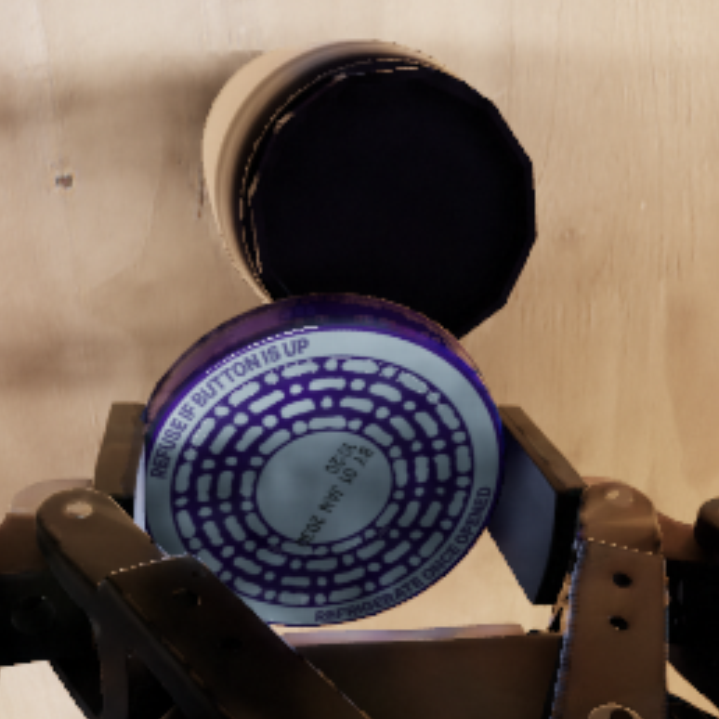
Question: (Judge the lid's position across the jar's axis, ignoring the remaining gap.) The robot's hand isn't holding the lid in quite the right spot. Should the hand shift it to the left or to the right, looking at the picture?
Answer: It should shift it to the right.
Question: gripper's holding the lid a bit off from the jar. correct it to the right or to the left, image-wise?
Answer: to the right
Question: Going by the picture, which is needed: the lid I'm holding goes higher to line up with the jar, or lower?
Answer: higher
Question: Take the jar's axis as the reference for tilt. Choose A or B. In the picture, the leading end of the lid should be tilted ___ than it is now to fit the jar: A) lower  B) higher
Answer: A
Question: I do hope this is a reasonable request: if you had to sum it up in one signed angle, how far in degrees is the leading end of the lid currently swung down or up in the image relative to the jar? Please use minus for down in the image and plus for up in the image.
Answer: +7°
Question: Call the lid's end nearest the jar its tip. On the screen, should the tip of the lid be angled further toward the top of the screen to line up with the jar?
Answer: No
